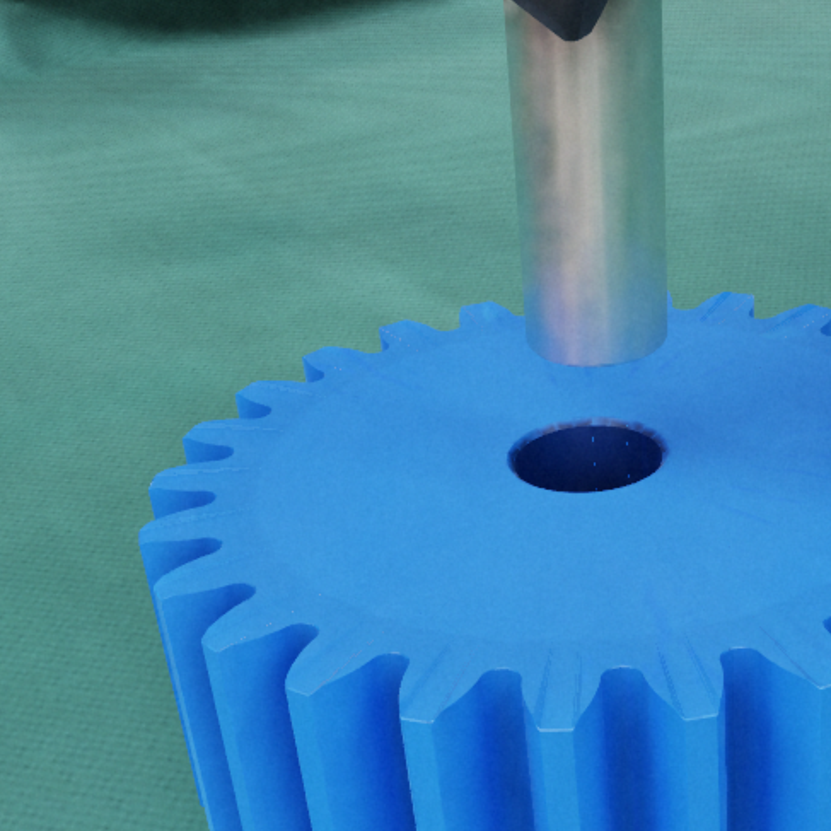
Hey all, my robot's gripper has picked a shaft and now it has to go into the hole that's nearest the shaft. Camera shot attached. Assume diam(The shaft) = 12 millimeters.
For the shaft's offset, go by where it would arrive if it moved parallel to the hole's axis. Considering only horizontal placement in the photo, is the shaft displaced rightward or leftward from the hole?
It's displaced rightward.
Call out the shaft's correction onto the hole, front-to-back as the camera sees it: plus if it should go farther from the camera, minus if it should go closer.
+3.7 mm
